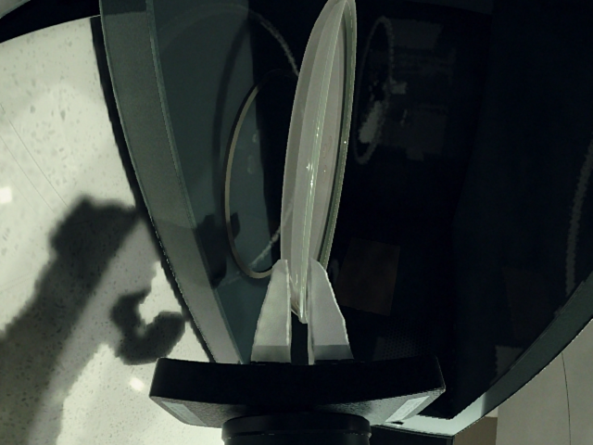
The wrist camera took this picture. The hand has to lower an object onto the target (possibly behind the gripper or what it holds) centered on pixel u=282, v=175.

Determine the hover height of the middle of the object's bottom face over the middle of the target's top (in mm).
29 mm
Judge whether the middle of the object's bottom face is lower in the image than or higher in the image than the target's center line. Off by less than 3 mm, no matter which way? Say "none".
higher
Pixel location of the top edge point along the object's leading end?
[336, 25]
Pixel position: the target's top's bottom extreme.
[271, 273]
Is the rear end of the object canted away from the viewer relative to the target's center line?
yes
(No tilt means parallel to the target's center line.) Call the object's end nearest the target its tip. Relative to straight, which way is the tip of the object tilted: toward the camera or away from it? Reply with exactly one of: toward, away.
toward
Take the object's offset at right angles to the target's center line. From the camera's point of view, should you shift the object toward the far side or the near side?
The near side
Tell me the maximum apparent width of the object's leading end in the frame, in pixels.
296 px
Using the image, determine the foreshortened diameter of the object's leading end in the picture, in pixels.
47 px
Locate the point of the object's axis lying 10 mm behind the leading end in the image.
[330, 157]
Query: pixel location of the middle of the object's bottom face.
[319, 155]
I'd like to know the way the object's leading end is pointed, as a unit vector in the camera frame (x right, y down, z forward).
[-0.97, -0.16, 0.17]
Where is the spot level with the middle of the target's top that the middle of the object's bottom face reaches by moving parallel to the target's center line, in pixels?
[289, 152]
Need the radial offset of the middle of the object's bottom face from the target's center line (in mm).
24 mm
